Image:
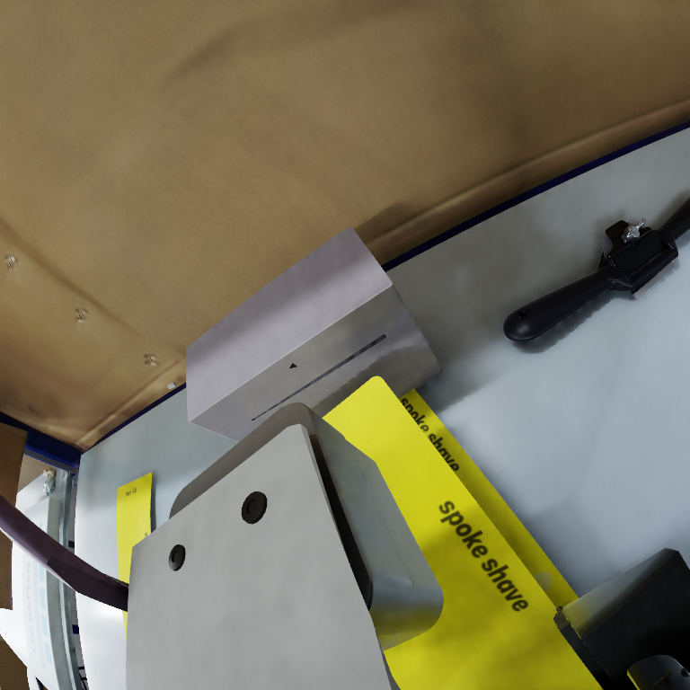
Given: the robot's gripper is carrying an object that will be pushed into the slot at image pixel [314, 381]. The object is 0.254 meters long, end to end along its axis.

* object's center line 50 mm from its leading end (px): (372, 528)
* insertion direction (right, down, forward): [-0.31, -0.71, 0.64]
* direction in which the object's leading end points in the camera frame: [-0.51, -0.68, 0.53]
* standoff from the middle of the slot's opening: 20 mm
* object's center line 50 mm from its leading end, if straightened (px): (346, 539)
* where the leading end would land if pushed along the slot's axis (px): (298, 391)
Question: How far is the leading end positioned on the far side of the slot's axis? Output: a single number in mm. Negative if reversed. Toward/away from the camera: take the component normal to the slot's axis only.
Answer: +4
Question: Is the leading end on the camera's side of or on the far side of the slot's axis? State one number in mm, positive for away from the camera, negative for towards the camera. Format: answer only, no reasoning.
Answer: +4
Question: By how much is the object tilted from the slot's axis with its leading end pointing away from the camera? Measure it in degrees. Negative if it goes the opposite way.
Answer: -5
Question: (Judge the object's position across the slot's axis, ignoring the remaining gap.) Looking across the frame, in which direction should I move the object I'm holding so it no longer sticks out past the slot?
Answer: To the right.
